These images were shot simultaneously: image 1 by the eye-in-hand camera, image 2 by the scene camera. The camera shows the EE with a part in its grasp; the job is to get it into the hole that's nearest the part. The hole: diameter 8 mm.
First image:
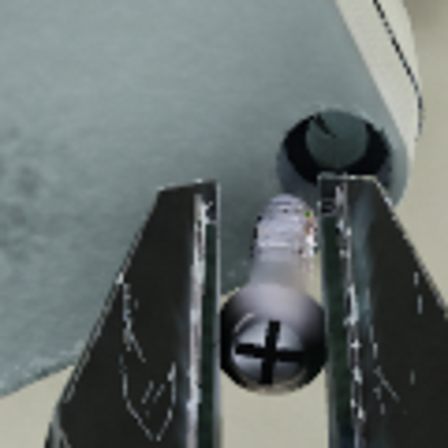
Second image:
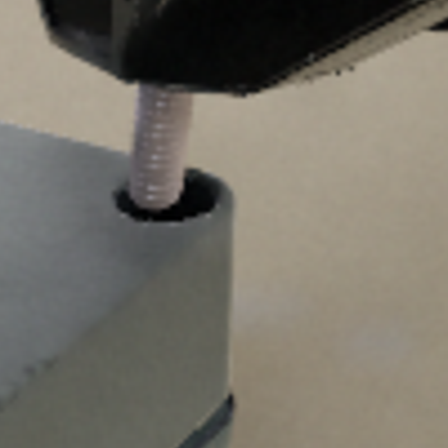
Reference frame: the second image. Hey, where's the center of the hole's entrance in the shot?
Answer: (166, 194)
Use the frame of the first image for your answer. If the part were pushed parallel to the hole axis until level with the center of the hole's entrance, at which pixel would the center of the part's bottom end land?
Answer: (288, 211)
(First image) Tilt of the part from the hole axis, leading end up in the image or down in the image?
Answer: up
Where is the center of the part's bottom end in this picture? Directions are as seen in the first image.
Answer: (286, 219)
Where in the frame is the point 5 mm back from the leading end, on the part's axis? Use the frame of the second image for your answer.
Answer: (160, 143)
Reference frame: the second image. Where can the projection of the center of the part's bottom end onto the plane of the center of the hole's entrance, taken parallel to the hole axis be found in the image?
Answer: (152, 223)
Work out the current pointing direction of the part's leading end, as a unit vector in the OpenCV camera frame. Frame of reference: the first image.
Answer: [0.04, -0.34, 0.94]
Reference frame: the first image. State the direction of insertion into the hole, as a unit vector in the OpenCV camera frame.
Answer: [0.04, -0.26, 0.96]
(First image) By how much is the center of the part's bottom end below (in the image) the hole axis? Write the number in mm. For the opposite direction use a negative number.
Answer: 3
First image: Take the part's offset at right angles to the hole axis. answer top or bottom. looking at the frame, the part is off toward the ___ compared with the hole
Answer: bottom
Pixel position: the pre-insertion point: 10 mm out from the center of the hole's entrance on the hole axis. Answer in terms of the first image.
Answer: (329, 203)
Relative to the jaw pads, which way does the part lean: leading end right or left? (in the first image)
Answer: right
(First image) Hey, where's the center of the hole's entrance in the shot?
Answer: (333, 168)
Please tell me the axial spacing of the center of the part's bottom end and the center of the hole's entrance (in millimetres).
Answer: 2
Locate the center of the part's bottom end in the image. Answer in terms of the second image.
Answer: (154, 198)
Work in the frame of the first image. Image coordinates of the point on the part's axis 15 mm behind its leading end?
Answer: (276, 298)
